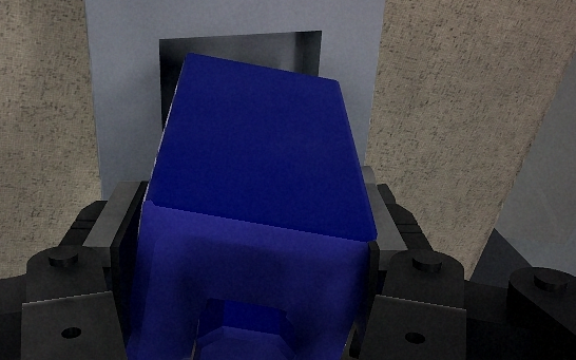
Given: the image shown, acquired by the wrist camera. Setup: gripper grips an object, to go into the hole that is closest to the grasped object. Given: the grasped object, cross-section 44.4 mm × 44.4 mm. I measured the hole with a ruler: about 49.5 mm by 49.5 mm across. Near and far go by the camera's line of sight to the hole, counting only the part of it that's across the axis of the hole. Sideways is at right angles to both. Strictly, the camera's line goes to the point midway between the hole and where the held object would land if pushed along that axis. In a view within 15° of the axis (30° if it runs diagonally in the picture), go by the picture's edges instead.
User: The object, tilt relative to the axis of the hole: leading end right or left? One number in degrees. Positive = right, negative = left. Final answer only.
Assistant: 14
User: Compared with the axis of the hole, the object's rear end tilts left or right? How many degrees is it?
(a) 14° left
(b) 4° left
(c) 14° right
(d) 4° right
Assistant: a
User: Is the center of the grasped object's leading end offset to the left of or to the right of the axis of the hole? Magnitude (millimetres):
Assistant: 1.3 mm left
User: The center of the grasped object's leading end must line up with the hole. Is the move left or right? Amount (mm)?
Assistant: 1.3 mm right
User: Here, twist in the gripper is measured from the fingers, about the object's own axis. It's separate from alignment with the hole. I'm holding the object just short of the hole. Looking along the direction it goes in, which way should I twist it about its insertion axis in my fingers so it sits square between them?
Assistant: Counterclockwise
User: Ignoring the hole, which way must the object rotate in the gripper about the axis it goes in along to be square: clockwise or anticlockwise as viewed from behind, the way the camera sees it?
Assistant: anticlockwise
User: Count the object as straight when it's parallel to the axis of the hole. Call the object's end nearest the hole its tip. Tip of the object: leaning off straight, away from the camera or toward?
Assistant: Away
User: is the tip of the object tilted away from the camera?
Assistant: yes
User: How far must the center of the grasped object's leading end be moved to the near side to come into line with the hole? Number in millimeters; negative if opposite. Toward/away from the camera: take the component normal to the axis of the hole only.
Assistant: 2.1
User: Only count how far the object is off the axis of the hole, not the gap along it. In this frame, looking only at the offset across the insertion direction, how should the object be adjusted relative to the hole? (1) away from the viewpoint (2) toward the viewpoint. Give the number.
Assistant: 2
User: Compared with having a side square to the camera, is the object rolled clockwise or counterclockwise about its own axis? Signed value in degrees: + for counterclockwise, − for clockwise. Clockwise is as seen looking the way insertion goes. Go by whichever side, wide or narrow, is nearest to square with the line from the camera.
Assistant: -9
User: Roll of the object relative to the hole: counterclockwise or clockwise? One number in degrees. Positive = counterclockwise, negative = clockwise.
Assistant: -9
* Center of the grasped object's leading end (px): (248, 133)
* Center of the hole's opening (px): (240, 110)
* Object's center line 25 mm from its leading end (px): (246, 176)
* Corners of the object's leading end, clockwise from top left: (186, 50), (340, 79), (304, 208), (165, 183)
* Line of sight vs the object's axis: 27°
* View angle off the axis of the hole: 28°
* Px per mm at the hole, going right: 3.2
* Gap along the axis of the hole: 11.2 mm
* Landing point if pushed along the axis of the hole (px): (239, 117)
